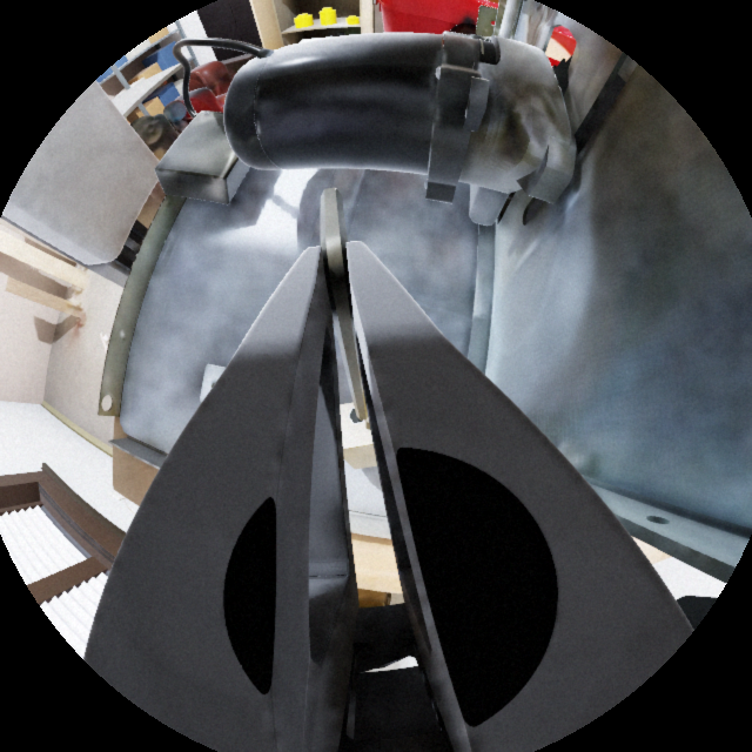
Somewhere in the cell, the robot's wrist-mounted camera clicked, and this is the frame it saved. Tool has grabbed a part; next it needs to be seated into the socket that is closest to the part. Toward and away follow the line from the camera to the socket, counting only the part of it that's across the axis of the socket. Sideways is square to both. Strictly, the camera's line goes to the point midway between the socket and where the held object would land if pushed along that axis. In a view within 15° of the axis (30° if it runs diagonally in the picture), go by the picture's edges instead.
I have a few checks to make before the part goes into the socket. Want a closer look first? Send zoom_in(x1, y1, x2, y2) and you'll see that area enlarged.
zoom_in(300, 350, 420, 470)
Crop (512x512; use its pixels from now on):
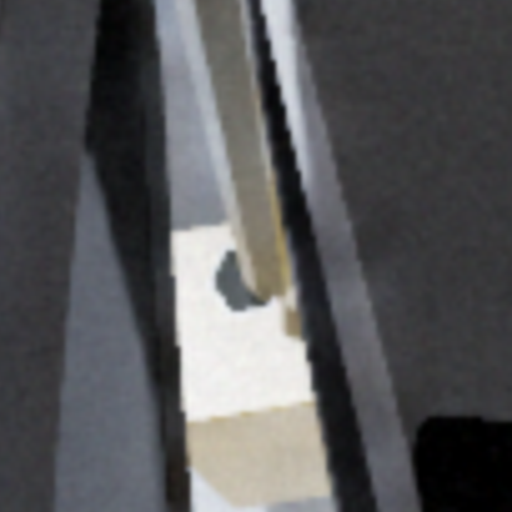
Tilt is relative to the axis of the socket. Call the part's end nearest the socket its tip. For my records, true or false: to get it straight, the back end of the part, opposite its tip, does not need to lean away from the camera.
False
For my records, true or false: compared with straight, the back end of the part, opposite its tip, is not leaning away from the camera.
True
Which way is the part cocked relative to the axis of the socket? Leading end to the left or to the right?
left
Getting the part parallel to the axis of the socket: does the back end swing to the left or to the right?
left
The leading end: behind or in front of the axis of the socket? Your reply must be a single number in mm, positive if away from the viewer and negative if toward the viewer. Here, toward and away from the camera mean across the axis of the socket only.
-4.3
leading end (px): [269, 278]
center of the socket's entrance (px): [246, 277]
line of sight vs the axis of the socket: 24°
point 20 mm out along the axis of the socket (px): [209, 198]
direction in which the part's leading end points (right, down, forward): [0.02, 0.47, 0.88]
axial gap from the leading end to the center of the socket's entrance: 7.2 mm
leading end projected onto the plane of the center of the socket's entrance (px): [280, 302]
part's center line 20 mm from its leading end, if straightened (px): [232, 192]
